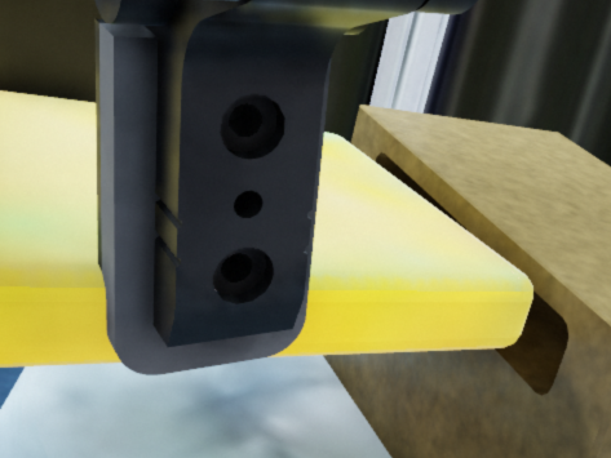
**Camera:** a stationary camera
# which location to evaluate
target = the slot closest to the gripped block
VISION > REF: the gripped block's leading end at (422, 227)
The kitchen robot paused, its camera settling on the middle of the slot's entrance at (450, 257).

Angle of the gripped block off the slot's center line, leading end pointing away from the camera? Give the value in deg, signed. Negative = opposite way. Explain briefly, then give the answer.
If it were straight, the gripped block would be seen about 60° from end-on
It's seen about 56° from end-on
Its back end leans 60 - 56 = 4° toward the camera, so its leading end points away from the camera
Final answer: 4

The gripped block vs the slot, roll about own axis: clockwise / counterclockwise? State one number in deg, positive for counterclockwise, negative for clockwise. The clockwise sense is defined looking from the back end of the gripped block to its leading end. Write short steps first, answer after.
Across its leading end, its midline runs from (414, 256) to (430, 198)
Matched to the slot, that would run from (413, 255) to (431, 198)
So it's rolled about 2° counterclockwise
Final answer: 2

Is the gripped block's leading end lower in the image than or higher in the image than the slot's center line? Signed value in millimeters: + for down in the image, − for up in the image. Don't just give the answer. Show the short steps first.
Leading end at (422, 227), slot at (450, 257)
Gap along the axis ≈ 4.9 mm
Pushed straight in, it lands at (446, 229)
Its miss has a component of 28.4 px up in the image
Scale that way ≈ 5.59 px/mm
Offset = 28.4 / 5.59 = 5.1 mm
Final answer: -5.1

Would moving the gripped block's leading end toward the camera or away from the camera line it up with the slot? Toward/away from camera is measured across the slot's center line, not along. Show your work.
Leading end at (422, 227), slot at (450, 257)
Gap along the axis ≈ 4.9 mm
Pushed straight in, it lands at (446, 229)
Its miss has a component of 5.6 px away from the camera
Scale that way ≈ 2.92 px/mm
Offset = 5.6 / 2.92 = 1.9 mm
Final answer: Toward

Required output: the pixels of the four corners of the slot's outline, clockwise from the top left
(378, 147), (573, 327), (546, 403), (363, 208)

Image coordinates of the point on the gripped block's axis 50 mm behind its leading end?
(132, 208)
